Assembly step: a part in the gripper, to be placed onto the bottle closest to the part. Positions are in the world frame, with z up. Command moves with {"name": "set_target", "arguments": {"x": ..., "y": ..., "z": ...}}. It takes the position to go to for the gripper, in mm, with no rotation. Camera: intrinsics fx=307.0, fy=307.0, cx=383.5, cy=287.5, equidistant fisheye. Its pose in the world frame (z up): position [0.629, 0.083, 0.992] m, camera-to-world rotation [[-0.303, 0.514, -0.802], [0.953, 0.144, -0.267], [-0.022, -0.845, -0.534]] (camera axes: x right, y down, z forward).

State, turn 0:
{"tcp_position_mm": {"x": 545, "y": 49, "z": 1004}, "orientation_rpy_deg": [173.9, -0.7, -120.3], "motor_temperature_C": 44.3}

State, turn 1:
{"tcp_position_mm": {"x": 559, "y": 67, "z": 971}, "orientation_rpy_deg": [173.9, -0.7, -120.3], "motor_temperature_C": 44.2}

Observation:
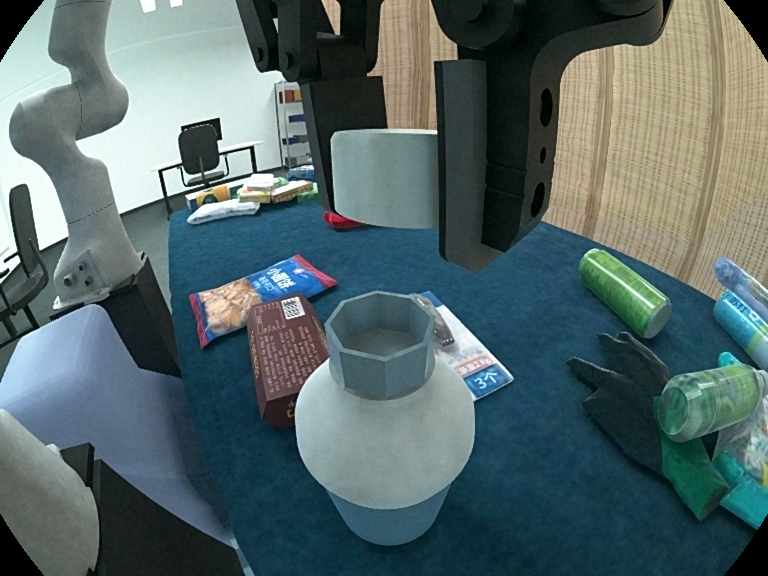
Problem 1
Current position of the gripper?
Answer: {"x": 559, "y": 67, "z": 971}
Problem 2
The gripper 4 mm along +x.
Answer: {"name": "set_target", "arguments": {"x": 563, "y": 67, "z": 971}}
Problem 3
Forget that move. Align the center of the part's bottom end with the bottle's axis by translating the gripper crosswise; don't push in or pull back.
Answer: {"name": "set_target", "arguments": {"x": 567, "y": 61, "z": 971}}
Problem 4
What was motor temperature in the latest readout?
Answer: 44.2 C
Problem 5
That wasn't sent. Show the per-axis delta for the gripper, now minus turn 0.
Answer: {"x": 14, "y": 18, "z": -33}
